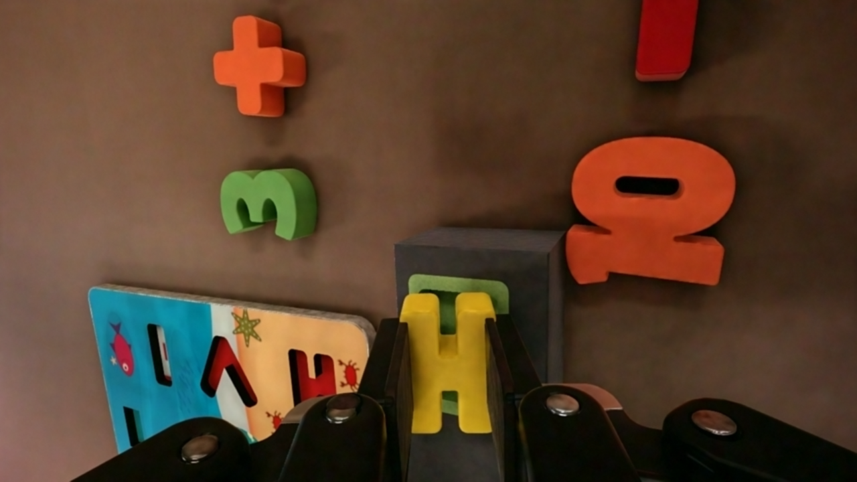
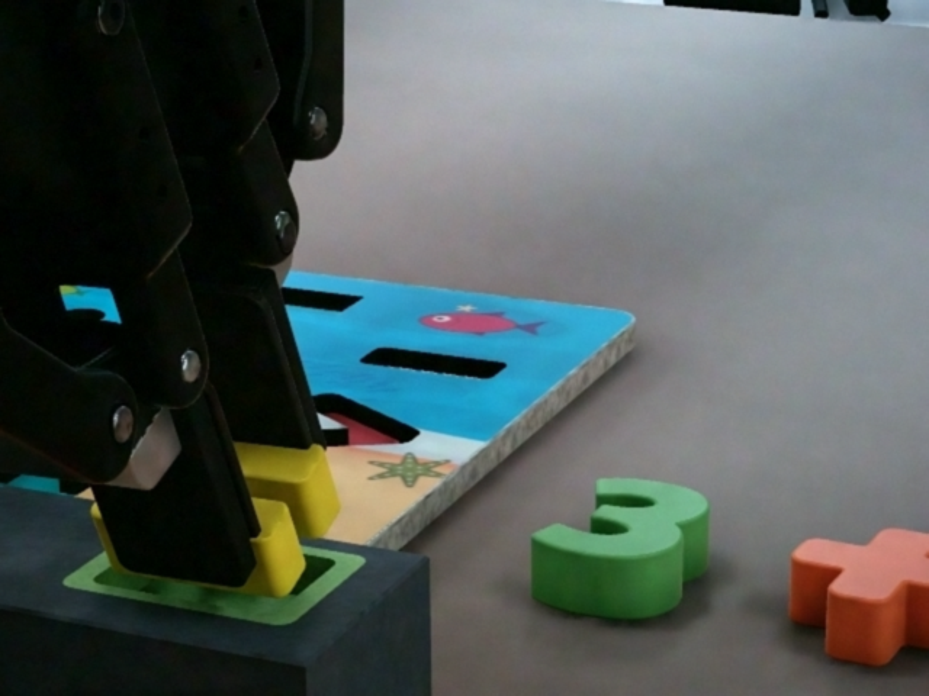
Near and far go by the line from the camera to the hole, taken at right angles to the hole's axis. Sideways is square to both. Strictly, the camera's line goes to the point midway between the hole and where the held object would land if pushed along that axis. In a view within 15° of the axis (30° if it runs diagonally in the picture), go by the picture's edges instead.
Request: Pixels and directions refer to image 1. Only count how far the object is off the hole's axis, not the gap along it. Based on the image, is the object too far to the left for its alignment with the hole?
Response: Yes

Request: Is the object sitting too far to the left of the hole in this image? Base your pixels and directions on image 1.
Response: Yes

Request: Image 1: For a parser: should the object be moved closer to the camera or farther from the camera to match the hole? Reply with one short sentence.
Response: It should be moved farther from the camera.

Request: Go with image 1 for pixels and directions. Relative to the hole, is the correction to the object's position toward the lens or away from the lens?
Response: Away from the lens

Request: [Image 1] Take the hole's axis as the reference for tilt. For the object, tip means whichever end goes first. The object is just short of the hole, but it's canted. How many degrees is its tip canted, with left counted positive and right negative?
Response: +18°

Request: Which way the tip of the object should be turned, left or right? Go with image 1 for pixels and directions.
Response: It should be turned to the right.

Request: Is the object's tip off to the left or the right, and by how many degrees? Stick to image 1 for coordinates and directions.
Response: The left, 18°
